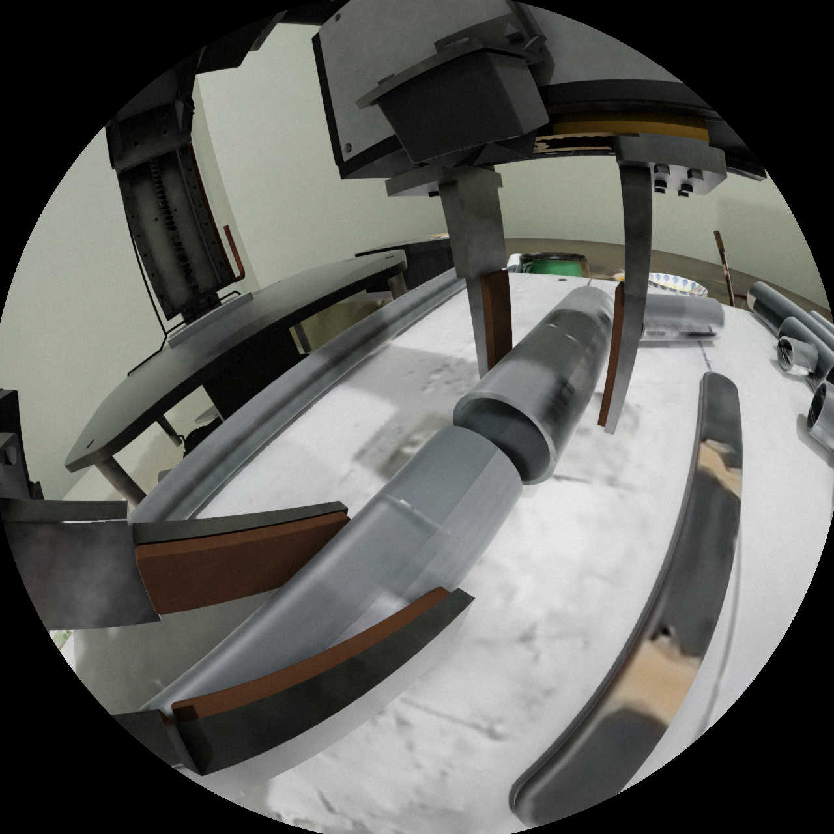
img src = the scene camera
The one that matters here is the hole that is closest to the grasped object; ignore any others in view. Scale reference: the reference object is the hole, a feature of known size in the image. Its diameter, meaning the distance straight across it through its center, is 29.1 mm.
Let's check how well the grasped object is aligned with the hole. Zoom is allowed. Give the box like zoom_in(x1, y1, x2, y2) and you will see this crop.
zoom_in(160, 270, 650, 760)
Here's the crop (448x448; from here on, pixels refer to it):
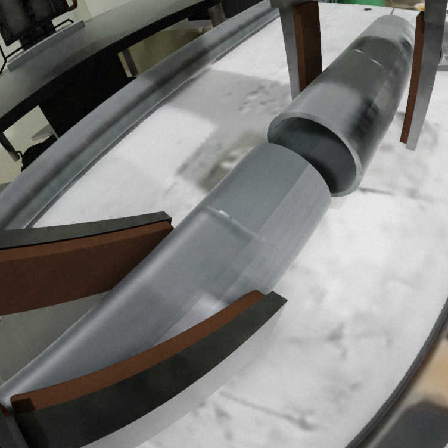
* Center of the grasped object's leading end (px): [287, 181]
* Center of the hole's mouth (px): [312, 157]
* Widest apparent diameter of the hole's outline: 96 px
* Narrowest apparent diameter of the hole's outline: 59 px
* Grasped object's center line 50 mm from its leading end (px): [154, 327]
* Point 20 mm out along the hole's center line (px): [273, 205]
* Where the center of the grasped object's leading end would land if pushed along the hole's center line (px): [310, 152]
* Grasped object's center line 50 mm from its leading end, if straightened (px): [153, 326]

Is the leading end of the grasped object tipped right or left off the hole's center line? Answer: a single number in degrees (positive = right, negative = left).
0

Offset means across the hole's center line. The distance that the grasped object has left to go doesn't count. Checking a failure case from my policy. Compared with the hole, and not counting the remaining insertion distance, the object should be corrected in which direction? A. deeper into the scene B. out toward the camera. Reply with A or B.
A

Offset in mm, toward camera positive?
1 mm
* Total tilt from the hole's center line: 0°
